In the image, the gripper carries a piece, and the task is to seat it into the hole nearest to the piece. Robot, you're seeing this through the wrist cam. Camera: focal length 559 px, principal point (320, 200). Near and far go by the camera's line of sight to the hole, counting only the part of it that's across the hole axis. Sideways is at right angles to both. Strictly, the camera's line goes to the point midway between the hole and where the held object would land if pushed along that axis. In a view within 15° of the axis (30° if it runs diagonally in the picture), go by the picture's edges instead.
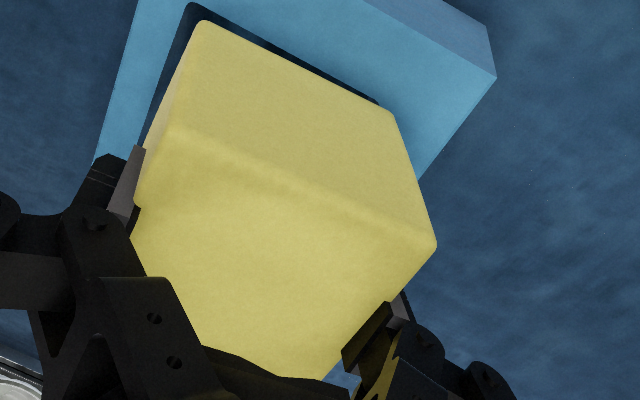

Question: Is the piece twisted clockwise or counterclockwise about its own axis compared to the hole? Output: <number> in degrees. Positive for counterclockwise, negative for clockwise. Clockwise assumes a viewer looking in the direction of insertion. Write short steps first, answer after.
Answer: Across its leading end, its midline runs from (159, 107) to (342, 187)
Matched to the hole, that would run from (158, 111) to (344, 184)
So it's rolled about 2° clockwise
Final answer: -2
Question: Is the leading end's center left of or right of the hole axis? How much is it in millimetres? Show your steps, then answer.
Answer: Leading end at (256, 149), hole at (247, 133)
Gap along the axis ≈ 9.9 mm
Pushed straight in, it lands at (263, 136)
Its miss has a component of 15.2 px right
Scale that way ≈ 2.77 px/mm
Offset = 15.2 / 2.77 = 5.5 mm
Final answer: 5.5 mm right
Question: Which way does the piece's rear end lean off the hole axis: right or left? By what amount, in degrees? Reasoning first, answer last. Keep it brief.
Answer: Leading end at (256, 149)
50 mm back along its center line: (248, 242)
If it were straight, that would be at (210, 239)
The difference has a component of 34.6 px right
At about 3.6 px/mm, that's 34.6 / 3.6 = 9.6 mm
Its rear end leans asin(9.6 / 50) = 11° that way, so its leading end points left
Final answer: 11 deg right
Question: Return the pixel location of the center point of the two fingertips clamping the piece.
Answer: (251, 224)
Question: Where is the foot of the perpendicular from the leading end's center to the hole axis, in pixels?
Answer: (240, 146)
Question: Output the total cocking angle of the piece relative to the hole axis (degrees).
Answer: 12
